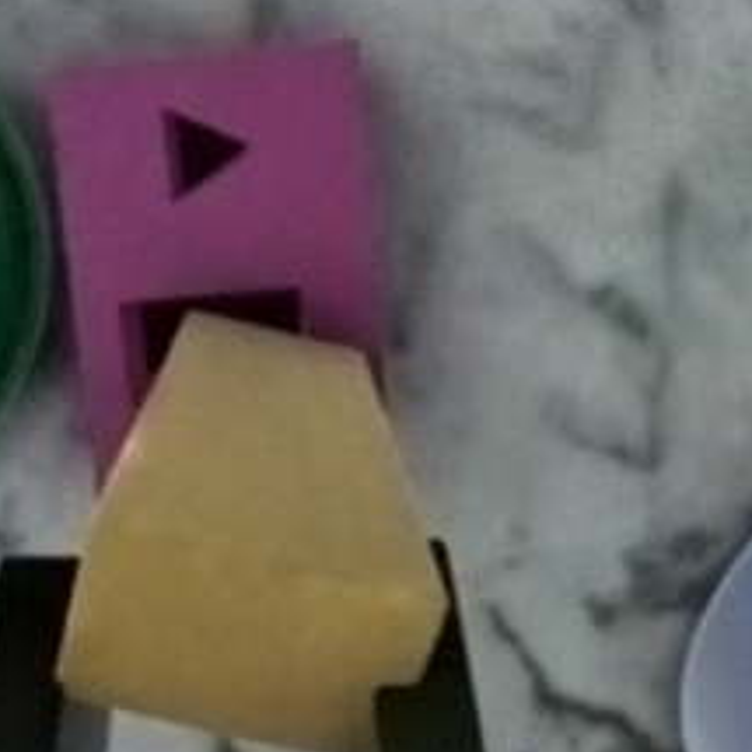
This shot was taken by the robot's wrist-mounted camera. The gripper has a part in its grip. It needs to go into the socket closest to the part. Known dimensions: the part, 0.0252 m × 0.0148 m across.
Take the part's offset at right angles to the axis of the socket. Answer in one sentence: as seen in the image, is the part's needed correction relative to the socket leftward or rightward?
Its needed correction is leftward.
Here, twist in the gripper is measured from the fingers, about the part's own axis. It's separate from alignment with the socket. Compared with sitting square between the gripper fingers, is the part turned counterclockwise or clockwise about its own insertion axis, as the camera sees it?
Clockwise
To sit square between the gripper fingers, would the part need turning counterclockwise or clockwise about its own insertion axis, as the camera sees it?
Counterclockwise
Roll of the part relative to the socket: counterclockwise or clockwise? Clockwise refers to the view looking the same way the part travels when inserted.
Clockwise
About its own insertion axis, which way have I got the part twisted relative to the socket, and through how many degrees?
Clockwise, through 19 degrees.
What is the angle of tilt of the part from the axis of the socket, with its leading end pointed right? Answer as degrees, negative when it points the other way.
+1
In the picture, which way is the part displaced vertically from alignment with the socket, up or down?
Down
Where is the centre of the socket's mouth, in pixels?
(214, 349)
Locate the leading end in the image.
(264, 379)
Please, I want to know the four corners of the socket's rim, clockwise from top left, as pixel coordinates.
(117, 303), (301, 287), (310, 395), (130, 409)
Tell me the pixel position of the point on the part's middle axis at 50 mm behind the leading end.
(255, 518)
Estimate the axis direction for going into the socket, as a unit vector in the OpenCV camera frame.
[0.12, -0.19, 0.98]
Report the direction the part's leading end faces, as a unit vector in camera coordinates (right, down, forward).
[0.13, -0.20, 0.97]
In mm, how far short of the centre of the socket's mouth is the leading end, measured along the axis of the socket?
Hard to tell from nearly end-on: roughly 0 to 15 mm. A side view would settle it.
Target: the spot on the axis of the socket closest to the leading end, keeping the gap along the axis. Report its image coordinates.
(213, 352)
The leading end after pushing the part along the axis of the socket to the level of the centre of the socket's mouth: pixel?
(264, 375)
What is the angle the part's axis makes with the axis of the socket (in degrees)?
1°
